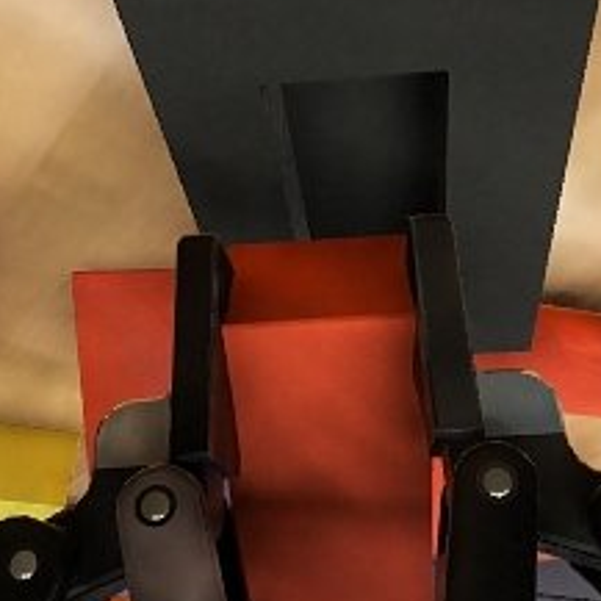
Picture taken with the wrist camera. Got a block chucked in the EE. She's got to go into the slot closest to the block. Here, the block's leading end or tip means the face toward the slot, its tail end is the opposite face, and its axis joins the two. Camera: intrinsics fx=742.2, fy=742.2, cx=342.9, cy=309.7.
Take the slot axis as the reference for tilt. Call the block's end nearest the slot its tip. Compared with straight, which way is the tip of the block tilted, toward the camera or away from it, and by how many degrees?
Away from the camera, 28°

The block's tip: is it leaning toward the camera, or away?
away

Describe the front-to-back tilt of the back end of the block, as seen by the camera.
Leaning toward the camera

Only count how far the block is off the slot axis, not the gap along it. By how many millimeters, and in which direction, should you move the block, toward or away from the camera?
18.5 mm toward the camera

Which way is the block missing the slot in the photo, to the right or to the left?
It's missing it to the left.

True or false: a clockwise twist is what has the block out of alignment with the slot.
True

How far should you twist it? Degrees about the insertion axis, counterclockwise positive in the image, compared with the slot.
+3

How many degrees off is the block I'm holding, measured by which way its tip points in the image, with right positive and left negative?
-3°

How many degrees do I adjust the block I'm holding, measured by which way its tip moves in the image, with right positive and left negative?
3°

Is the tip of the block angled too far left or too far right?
Too far left
